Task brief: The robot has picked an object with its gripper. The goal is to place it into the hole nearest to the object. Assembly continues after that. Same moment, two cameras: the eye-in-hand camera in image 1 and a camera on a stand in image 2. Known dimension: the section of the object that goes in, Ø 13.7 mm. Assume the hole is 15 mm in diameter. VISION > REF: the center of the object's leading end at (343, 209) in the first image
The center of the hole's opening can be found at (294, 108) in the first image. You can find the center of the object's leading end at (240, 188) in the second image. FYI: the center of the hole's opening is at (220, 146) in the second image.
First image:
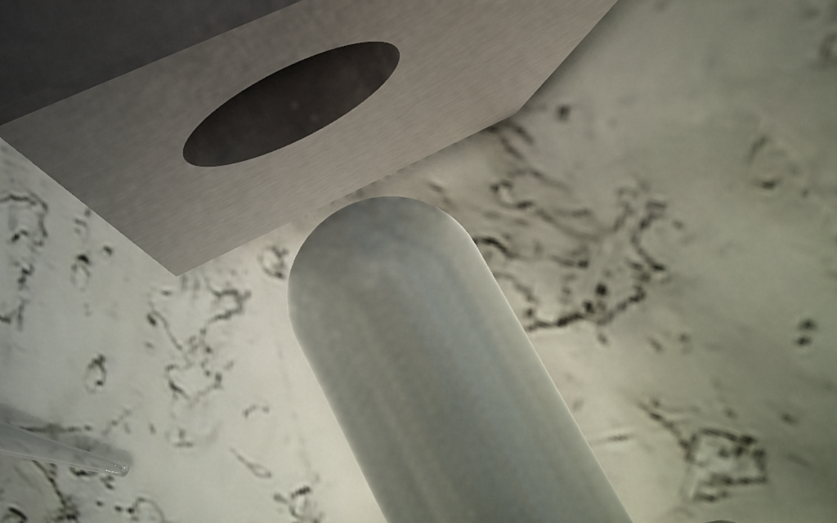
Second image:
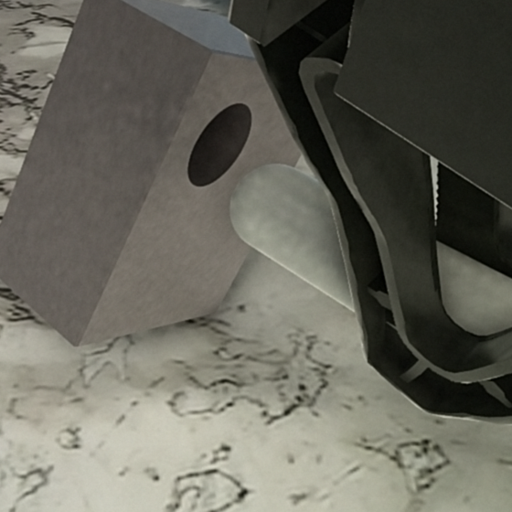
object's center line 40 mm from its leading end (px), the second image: (474, 322)
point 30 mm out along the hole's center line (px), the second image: (377, 245)
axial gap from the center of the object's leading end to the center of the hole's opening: 7 mm
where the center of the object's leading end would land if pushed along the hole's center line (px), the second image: (210, 169)
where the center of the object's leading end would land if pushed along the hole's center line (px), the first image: (299, 126)
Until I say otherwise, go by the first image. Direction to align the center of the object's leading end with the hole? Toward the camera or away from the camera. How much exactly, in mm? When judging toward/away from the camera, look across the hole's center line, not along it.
toward, 4 mm
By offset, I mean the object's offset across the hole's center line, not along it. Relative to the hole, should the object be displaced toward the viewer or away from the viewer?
Toward the viewer
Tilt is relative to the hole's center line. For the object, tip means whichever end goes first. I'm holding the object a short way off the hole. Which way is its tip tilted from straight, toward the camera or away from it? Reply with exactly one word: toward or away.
away
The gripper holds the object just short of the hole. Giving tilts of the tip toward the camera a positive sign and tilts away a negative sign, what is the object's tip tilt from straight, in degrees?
-3.2°
